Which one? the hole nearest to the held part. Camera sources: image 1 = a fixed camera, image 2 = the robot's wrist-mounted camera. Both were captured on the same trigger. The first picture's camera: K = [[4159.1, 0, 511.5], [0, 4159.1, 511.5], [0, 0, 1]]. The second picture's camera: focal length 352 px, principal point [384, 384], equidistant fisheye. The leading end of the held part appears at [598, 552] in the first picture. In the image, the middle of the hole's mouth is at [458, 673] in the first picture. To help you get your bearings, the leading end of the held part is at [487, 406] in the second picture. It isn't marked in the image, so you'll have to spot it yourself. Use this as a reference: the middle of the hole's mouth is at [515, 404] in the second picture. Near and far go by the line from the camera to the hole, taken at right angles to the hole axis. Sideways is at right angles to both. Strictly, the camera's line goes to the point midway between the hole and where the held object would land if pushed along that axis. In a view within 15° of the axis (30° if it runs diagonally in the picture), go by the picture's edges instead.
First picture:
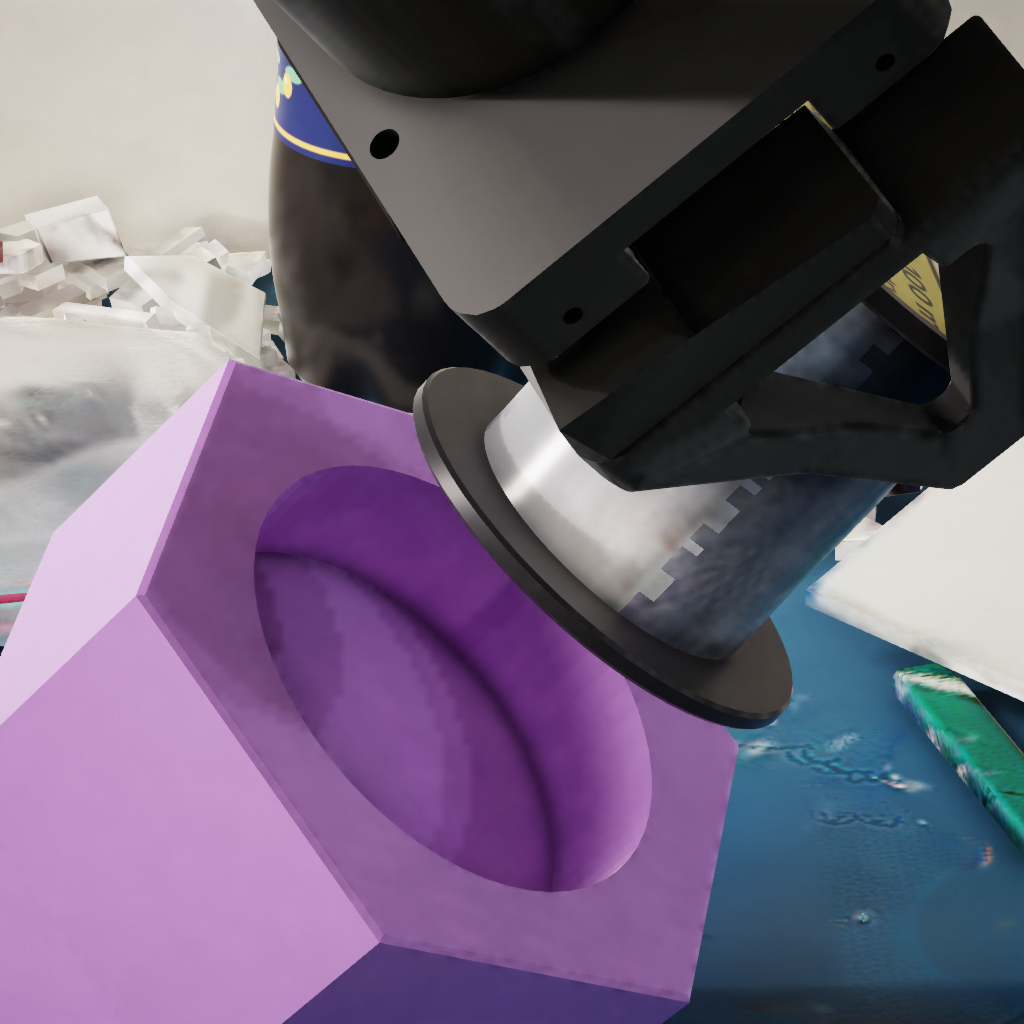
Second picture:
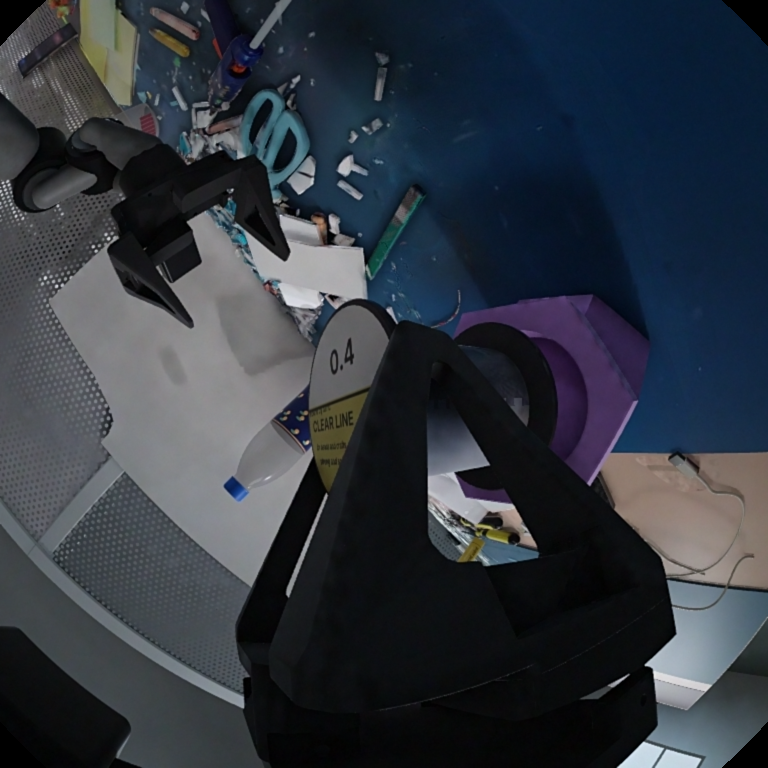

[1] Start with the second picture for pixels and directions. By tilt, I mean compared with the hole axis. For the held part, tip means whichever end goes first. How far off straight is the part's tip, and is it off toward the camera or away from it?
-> 15°, toward the camera
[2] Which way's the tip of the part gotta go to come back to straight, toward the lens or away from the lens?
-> Away
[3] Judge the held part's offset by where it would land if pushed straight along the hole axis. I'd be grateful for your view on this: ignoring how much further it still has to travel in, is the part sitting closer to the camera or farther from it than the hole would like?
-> closer
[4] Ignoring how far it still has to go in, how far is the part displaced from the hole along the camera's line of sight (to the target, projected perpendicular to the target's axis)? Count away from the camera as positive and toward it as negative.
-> -0.9 mm
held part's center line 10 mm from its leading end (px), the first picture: [644, 503]
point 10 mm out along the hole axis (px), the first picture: [501, 636]
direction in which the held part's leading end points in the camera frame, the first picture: [-0.64, 0.69, 0.32]
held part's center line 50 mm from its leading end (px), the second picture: [381, 410]
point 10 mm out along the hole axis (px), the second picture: [507, 405]
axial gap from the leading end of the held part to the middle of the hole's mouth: 3.23 cm
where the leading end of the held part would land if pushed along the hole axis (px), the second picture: [517, 405]
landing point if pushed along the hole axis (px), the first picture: [456, 676]
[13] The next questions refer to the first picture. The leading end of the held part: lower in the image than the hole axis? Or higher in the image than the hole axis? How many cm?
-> lower, 0.01 cm
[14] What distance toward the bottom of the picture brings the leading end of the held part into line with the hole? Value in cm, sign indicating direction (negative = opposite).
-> -0.01
